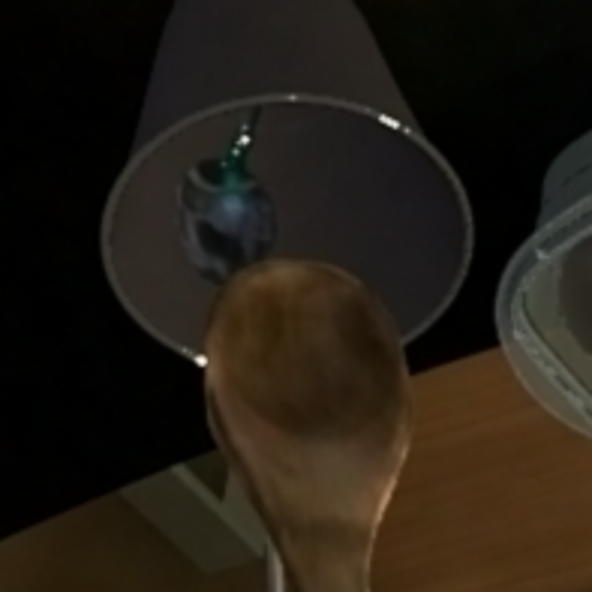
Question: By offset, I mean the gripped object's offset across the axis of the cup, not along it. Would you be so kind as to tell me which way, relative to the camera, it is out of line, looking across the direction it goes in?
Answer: Toward the camera
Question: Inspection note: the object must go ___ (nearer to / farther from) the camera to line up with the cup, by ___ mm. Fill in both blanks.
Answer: Farther from, 4.4 mm
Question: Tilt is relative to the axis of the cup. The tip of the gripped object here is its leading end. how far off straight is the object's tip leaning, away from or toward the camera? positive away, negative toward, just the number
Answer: +2.0°
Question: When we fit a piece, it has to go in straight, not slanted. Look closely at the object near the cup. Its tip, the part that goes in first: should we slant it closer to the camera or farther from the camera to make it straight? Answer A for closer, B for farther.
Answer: A
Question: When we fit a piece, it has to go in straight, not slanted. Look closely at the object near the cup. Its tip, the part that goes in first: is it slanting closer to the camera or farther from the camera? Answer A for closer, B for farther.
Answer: B
